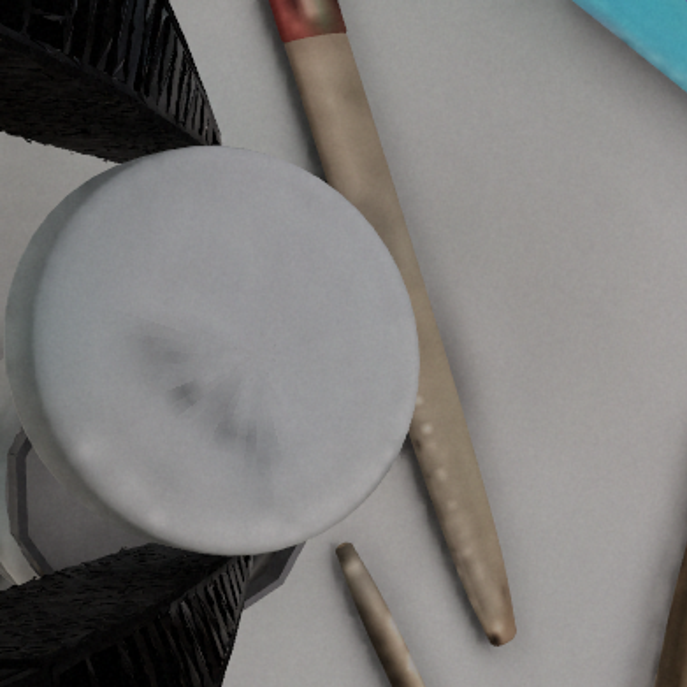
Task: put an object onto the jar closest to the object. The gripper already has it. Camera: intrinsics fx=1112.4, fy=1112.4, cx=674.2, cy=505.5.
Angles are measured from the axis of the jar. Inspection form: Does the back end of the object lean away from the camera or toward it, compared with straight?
The back end leans 8° away from the camera.

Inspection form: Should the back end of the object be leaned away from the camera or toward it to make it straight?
The back end should be leaned 8° toward the camera.

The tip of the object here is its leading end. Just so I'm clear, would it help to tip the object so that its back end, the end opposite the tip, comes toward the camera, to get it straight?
Yes

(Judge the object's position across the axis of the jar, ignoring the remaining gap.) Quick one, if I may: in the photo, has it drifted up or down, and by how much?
Up, 23.0 mm

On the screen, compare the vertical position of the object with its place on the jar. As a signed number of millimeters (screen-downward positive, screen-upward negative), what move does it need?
+23.0 mm

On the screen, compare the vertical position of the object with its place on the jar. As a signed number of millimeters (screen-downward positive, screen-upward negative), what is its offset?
-23.0 mm

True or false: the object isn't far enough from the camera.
True

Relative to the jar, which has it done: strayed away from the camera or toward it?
toward

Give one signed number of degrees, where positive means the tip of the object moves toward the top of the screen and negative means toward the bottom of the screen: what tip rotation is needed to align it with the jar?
2
